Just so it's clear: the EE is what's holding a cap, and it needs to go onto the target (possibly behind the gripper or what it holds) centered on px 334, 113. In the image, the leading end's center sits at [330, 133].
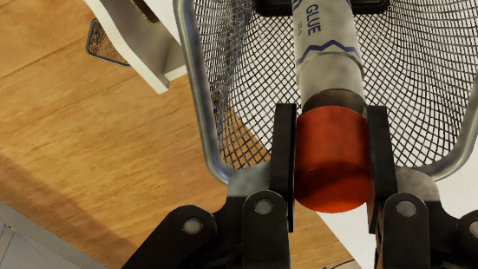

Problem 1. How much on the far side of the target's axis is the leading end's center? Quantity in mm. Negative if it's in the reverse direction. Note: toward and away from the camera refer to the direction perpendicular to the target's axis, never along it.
+0.7
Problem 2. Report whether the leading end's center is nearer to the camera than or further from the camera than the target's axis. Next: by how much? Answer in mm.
0.7 mm further
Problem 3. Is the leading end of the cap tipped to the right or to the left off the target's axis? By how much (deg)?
3 degrees right
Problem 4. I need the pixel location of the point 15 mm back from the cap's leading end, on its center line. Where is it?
[331, 166]
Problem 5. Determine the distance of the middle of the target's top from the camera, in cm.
18.6 cm
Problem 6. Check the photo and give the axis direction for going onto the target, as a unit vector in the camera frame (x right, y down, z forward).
[-0.05, -0.70, 0.72]
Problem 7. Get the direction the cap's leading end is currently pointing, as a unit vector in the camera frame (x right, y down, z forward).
[0.01, -0.70, 0.71]
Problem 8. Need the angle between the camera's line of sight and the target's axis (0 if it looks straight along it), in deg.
44
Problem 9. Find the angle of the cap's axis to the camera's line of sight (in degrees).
46
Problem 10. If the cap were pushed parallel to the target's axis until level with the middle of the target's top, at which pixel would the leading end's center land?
[328, 115]
